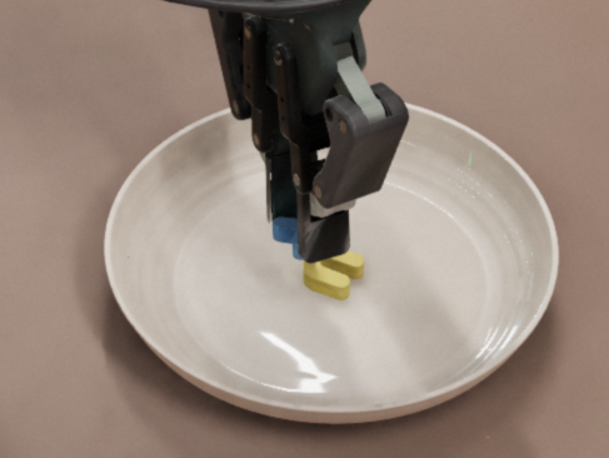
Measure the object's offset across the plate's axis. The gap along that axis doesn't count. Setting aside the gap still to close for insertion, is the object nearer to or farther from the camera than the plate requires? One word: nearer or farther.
nearer
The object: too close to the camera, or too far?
Too close
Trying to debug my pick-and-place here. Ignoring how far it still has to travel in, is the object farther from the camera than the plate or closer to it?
Closer
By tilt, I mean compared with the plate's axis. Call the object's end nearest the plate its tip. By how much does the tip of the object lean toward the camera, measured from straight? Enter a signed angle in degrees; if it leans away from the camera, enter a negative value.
10°
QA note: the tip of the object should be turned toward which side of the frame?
Left
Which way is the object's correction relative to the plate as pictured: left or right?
Right
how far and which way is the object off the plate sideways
10 mm left
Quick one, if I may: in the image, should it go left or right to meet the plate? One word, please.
right
